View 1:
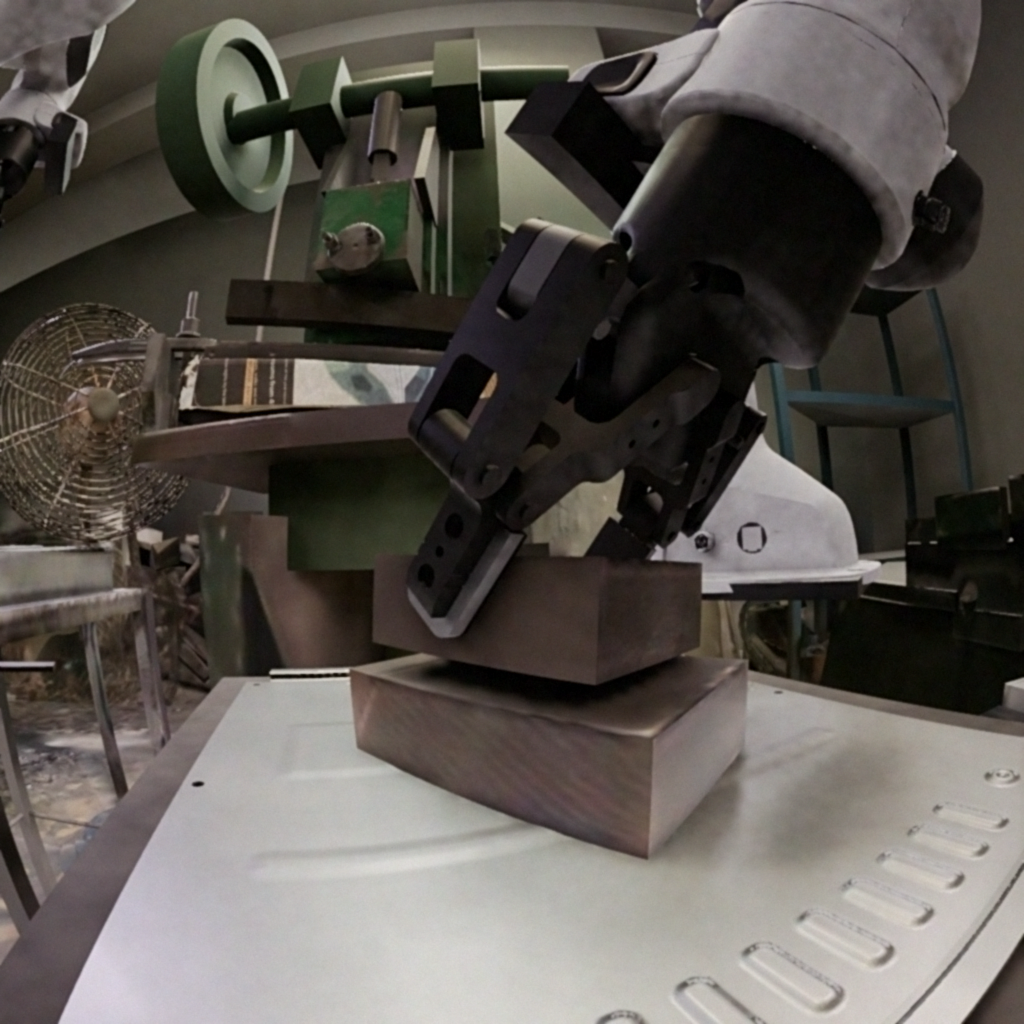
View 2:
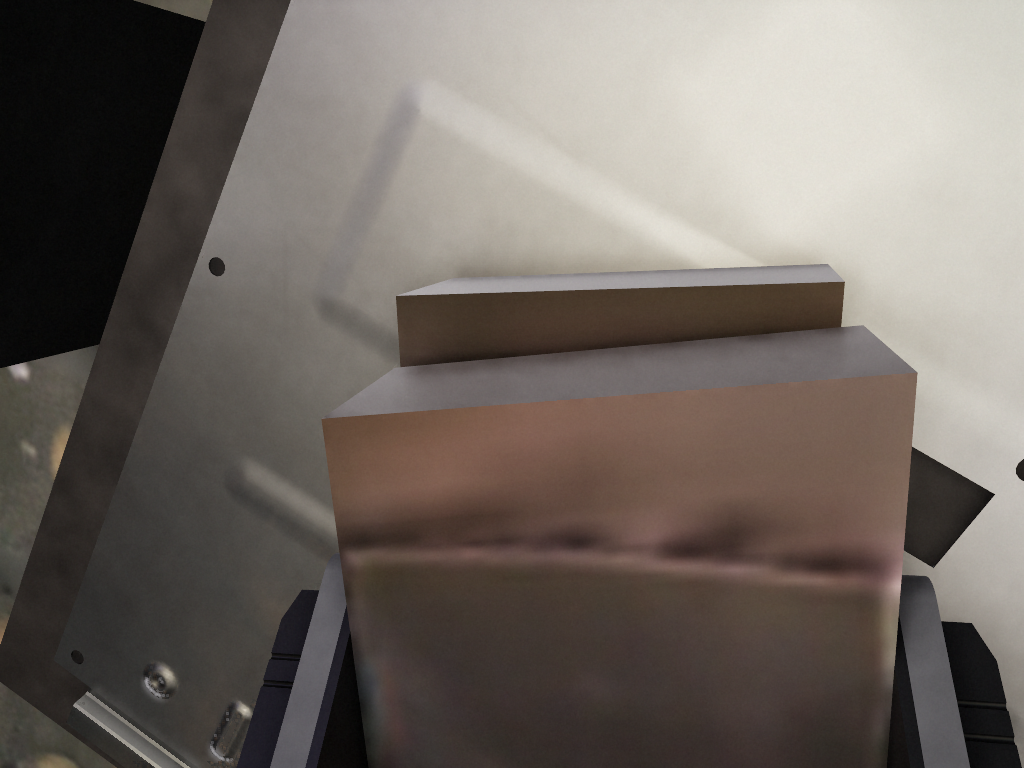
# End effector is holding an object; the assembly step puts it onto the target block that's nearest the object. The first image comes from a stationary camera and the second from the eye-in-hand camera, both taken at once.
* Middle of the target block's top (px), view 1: (541, 670)
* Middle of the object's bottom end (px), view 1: (533, 648)
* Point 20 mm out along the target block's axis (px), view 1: (539, 610)
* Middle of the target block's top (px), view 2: (603, 596)
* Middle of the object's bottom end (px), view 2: (619, 585)
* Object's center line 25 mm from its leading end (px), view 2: (606, 669)
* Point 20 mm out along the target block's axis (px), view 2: (581, 655)
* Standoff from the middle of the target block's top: 6.4 mm
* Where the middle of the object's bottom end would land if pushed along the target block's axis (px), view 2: (624, 568)
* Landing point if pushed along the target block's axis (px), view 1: (534, 666)
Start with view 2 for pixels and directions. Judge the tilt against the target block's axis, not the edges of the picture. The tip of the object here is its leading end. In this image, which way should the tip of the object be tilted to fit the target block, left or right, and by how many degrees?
Right, 5 degrees
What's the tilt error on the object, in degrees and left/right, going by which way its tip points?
5° left
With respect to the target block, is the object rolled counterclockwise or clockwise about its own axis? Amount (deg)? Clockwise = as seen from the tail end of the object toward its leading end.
Counterclockwise, 1°
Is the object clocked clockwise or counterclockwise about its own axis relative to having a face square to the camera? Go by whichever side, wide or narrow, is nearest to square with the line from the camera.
Counterclockwise
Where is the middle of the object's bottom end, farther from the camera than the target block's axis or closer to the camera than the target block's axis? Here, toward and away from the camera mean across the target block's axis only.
Closer
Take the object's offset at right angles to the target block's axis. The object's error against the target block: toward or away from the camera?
Toward
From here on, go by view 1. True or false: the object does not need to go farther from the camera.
True
